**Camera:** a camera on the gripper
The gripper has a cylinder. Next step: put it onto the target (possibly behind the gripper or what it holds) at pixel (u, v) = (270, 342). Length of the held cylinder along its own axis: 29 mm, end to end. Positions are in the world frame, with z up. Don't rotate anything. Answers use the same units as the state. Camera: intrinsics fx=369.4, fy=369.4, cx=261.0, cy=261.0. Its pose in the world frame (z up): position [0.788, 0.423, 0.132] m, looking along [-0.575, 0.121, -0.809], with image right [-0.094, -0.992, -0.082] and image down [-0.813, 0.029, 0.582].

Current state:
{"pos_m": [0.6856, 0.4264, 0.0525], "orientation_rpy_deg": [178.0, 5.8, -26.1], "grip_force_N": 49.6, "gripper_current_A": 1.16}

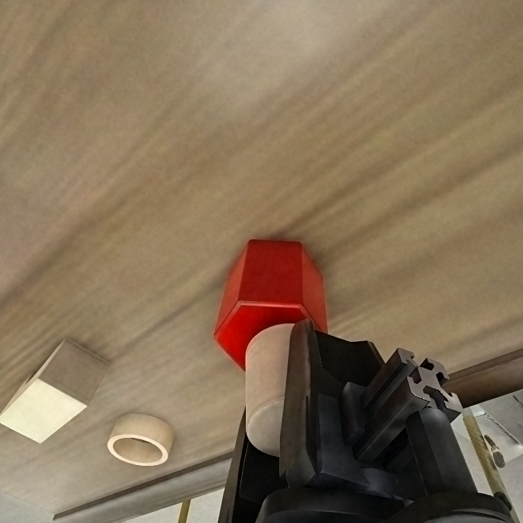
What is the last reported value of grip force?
49.6 N
